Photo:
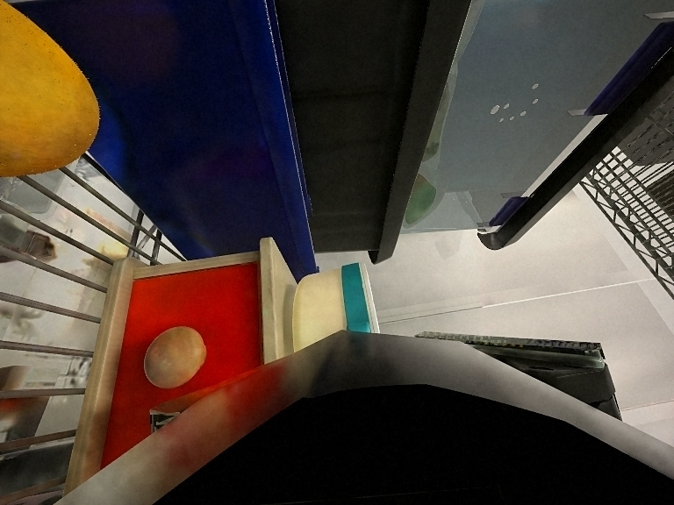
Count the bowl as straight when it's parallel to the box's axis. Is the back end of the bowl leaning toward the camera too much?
Yes
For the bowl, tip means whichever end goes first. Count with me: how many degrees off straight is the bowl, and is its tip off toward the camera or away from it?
8 degrees, away from the camera.
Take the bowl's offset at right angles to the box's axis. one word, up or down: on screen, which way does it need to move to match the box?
down
